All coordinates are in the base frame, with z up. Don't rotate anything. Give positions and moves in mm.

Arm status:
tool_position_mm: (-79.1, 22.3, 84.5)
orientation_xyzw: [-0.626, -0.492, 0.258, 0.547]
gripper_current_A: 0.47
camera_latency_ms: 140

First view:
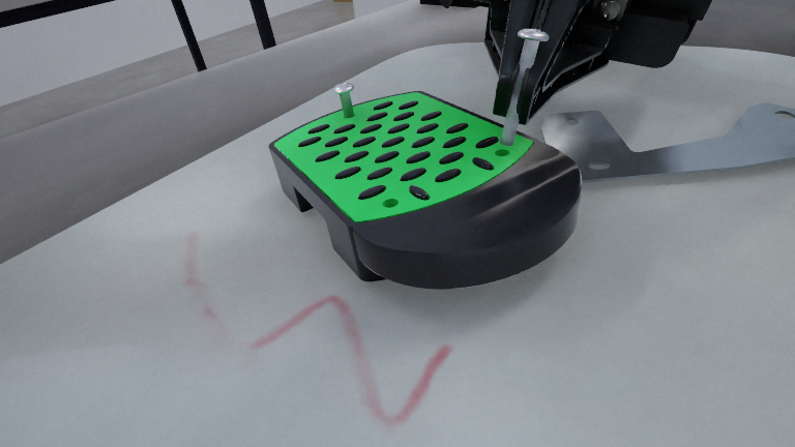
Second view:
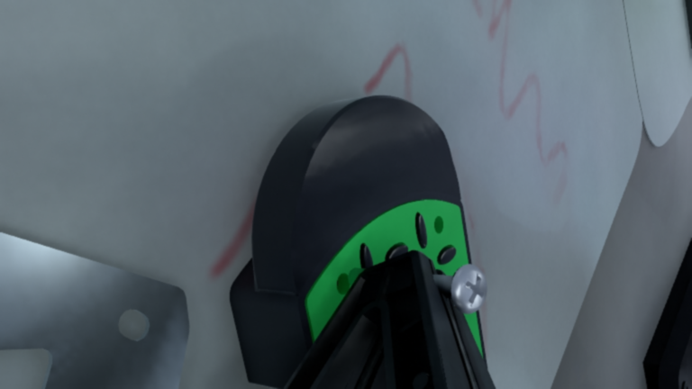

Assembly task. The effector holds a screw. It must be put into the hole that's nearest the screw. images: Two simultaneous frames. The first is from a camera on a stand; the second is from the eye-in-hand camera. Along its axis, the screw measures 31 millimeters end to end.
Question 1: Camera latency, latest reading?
140 ms
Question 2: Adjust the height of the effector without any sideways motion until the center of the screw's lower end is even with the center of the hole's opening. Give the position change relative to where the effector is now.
(0.0, 0.0, -3.6)
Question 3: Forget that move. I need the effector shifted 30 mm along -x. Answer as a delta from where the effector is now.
(-30.0, 0.0, 0.0)
